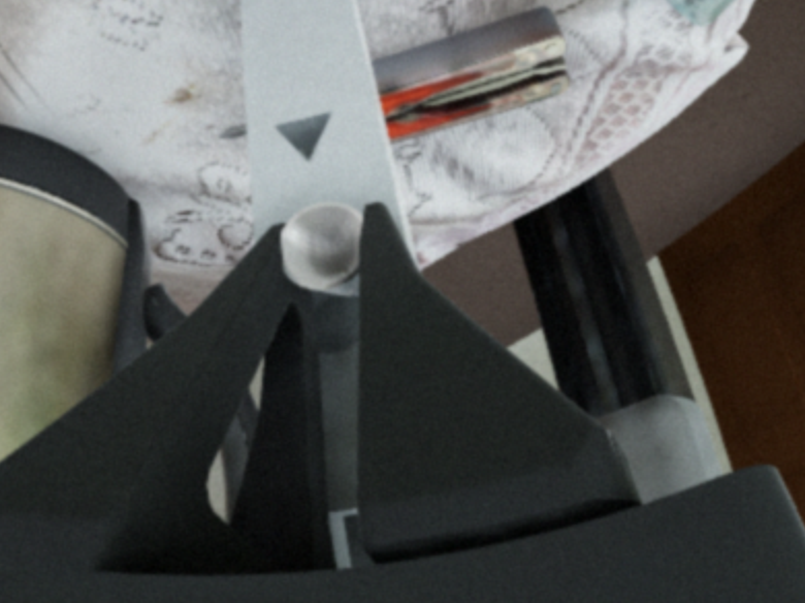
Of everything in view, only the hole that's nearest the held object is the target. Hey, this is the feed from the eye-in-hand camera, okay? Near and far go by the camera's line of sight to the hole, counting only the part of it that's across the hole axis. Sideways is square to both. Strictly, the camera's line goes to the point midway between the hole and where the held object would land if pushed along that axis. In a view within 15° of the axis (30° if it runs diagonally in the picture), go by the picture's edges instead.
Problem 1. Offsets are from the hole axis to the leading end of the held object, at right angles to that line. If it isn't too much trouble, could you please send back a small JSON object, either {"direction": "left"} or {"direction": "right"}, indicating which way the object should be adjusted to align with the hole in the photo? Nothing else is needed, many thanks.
{"direction": "left"}
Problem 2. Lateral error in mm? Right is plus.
6 mm
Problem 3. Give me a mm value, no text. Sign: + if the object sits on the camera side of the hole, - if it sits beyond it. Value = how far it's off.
-3
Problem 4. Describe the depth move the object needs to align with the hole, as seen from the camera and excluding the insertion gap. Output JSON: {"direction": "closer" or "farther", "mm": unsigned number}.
{"direction": "closer", "mm": 3}
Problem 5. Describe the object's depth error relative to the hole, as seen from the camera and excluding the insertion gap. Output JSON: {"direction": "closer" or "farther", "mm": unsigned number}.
{"direction": "farther", "mm": 3}
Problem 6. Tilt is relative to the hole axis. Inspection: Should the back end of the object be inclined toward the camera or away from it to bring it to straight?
The back end should be inclined 2° away from the camera.
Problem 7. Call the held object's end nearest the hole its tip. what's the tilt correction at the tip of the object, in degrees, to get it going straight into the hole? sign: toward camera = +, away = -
+2°
